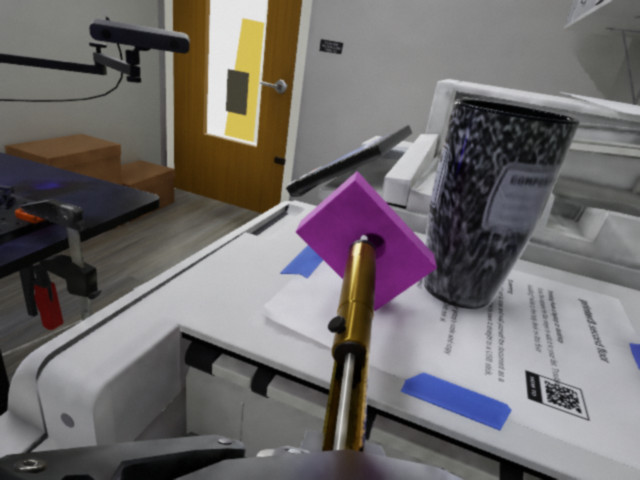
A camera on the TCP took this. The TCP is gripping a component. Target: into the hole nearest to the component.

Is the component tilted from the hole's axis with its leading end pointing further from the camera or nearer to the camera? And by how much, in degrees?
3° nearer
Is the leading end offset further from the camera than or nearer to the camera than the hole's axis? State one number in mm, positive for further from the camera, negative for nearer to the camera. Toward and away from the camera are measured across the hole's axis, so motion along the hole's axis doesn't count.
-6.4
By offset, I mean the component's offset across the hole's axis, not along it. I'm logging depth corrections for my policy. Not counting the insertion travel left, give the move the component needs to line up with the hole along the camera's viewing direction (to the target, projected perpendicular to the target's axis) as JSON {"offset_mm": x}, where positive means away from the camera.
{"offset_mm": 6.4}
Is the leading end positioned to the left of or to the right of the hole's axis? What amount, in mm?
5.8 mm left
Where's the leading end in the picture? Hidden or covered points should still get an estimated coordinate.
(364,238)
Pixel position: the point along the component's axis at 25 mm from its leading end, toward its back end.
(362,254)
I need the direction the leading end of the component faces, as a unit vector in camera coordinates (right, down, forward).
[0.15, -0.45, 0.88]
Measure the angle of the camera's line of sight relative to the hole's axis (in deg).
25
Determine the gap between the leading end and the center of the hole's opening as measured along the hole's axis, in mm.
0.4
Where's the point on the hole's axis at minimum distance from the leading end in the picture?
(371,246)
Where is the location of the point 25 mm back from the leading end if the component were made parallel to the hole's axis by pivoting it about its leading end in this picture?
(362,253)
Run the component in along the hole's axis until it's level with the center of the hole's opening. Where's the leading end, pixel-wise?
(364,238)
